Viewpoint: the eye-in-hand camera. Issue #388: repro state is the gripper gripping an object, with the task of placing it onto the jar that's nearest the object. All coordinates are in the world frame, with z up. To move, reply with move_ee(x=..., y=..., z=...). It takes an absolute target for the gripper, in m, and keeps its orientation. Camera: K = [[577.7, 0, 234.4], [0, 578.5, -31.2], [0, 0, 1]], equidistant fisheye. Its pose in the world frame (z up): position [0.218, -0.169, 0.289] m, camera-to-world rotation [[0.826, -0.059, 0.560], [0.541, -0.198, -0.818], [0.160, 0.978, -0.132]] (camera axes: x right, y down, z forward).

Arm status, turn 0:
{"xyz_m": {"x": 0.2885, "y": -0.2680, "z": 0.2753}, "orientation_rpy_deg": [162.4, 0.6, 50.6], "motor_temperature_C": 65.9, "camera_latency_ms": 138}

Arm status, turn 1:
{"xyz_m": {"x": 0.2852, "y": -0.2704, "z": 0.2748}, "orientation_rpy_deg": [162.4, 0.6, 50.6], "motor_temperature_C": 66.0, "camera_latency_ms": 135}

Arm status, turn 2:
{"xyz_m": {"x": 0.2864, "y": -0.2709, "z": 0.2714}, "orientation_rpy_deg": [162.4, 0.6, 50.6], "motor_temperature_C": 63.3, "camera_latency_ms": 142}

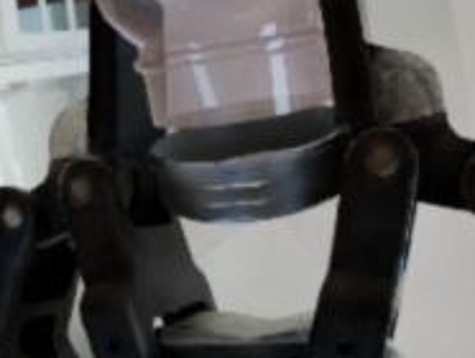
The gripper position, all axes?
{"x": 0.2864, "y": -0.2709, "z": 0.2714}
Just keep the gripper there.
move_ee(x=0.2864, y=-0.2709, z=0.2714)
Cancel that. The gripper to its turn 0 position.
move_ee(x=0.2885, y=-0.2680, z=0.2753)
